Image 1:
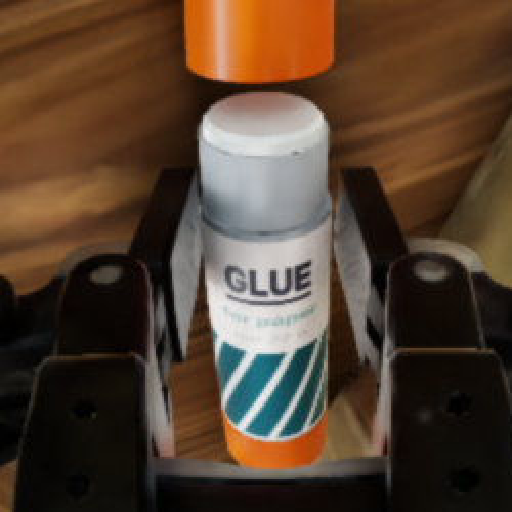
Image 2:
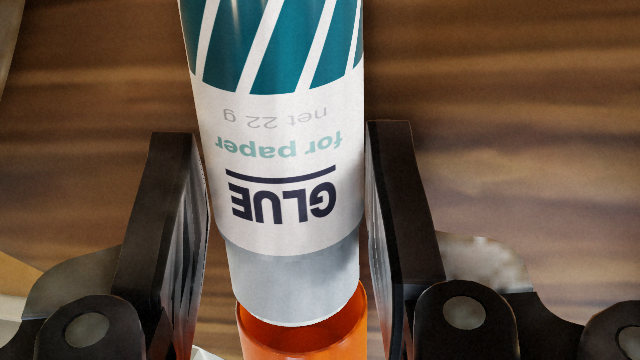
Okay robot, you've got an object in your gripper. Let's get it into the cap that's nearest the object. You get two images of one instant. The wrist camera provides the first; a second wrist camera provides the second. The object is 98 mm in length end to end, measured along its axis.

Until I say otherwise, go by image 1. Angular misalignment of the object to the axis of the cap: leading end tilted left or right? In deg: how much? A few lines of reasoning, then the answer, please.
Leading end at (262, 111)
50 mm back along its center line: (270, 315)
If it were straight, that would be at (270, 323)
The difference has a component of 0.1 px left
At about 4.49 px/mm, that's 0.1 / 4.49 = 0.0 mm
Its tail end leans asin(0.0 / 50) = 0° that way
Answer: 0°

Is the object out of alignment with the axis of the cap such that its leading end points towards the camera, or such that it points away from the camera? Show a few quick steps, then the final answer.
Leading end at (262, 111)
50 mm back along its center line: (270, 315)
If it were straight, that would be at (270, 323)
The difference has a component of 7.9 px away from the camera
At about 2.81 px/mm, that's 7.9 / 2.81 = 2.8 mm
Its tail end leans asin(2.8 / 50) = 3° that way, so its leading end points towards the camera
Answer: towards

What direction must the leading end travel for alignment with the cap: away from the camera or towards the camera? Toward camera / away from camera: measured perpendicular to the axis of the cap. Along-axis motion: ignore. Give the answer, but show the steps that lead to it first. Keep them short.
Image 1: leading end at (262, 111), cap at (260, 60)
Image 2: leading end at (296, 286), cap at (300, 302)
Let g be the gap along the axis, d the offset away from image 1's camera, and s the offset to the right in image 1
s ≈ 0.3 mm
In image 1 it looks 9.3 mm out along the axis: 0.96 g - 0.27 d = 9.3
In image 2 it looks 3.0 mm out along the axis: 0.66 g + 0.75 d + 0.06 s = 3.0
Solving: g = 8.7 mm, d = -3.6 mm
Answer: away

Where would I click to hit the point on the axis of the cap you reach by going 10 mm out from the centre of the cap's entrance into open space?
(261, 111)

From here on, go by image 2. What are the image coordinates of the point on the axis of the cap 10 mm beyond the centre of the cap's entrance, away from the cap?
(297, 267)

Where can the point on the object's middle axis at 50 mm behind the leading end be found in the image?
(274, 47)

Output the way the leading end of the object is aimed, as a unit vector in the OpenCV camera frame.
[0.05, 0.82, 0.58]

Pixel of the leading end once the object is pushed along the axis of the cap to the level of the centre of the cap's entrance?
(299, 316)

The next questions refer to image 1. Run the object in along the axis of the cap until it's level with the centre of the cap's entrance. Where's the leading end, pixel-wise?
(261, 66)
